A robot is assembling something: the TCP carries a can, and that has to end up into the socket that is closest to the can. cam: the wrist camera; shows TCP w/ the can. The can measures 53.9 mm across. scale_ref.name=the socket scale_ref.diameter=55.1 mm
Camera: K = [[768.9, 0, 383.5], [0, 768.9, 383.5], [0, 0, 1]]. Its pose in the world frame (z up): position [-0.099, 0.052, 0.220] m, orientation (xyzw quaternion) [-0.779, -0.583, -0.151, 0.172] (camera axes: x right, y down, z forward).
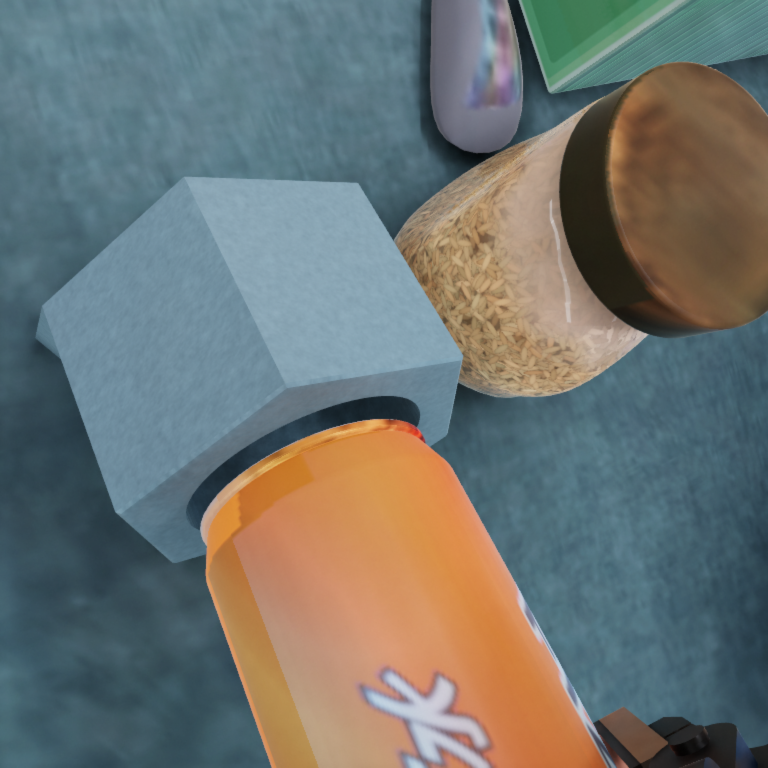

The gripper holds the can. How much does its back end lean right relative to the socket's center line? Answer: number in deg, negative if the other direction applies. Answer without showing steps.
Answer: -1.2
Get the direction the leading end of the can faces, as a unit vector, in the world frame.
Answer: [-0.86, 0.04, -0.51]
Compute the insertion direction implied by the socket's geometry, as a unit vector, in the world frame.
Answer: [-0.89, 0.00, -0.46]
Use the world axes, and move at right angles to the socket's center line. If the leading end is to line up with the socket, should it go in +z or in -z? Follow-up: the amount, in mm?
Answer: -z, 4.2 mm
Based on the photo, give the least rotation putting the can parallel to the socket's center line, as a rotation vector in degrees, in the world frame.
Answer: [-1, 3, 2]
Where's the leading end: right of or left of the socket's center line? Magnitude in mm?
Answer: Left, 0.3 mm
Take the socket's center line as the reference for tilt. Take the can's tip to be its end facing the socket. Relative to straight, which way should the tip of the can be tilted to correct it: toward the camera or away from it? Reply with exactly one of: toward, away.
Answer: toward
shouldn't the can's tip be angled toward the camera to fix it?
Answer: yes
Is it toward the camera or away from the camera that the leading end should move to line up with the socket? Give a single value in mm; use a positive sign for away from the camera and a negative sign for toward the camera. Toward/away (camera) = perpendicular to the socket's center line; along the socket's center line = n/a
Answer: 5.2
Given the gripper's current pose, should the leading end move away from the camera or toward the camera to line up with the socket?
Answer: Away
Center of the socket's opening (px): (308, 468)
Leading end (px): (316, 488)
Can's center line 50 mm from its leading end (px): (422, 723)
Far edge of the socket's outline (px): (324, 502)
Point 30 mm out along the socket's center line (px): (368, 594)
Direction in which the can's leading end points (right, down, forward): [-0.42, -0.79, 0.45]
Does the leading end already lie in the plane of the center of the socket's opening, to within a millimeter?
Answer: No
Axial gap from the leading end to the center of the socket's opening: 6.4 mm
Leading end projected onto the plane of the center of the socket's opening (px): (303, 462)
